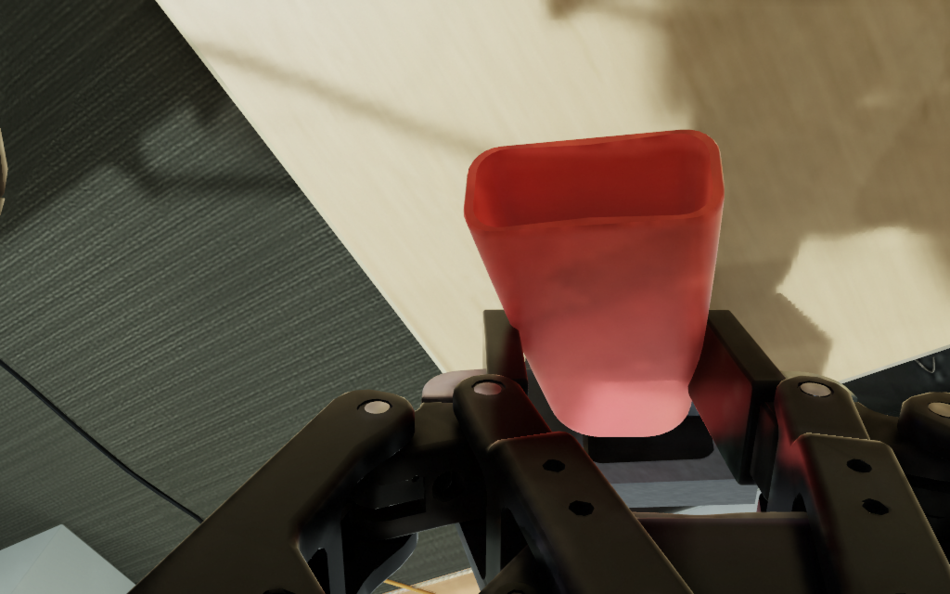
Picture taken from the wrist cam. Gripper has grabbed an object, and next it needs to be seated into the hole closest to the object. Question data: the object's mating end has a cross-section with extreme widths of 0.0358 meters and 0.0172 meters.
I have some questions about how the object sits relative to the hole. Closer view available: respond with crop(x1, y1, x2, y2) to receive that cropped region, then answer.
crop(340, 20, 900, 580)
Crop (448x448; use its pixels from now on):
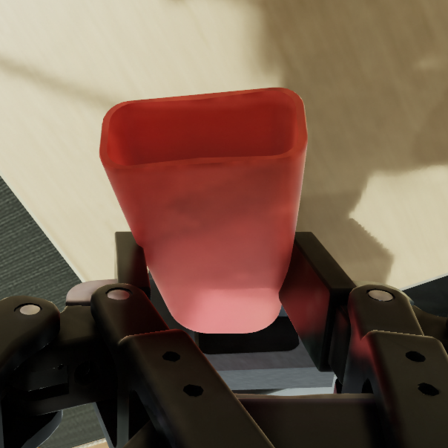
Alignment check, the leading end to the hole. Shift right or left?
Right
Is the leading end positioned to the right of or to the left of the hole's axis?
Left
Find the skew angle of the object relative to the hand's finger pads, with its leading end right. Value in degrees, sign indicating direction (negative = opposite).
13
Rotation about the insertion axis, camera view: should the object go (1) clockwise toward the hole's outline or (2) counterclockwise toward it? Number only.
2
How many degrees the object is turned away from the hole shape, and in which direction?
2° clockwise
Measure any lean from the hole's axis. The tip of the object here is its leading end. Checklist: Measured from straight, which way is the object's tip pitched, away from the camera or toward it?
The tip is pitched 4° away from the camera.
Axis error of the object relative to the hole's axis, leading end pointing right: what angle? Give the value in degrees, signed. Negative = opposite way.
-1
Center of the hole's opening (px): [246, 327]
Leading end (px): [226, 314]
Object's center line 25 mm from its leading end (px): [222, 285]
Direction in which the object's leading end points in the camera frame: [0.22, 0.50, 0.84]
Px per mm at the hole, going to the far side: 2.5
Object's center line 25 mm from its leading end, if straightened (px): [220, 281]
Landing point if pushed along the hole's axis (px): [229, 329]
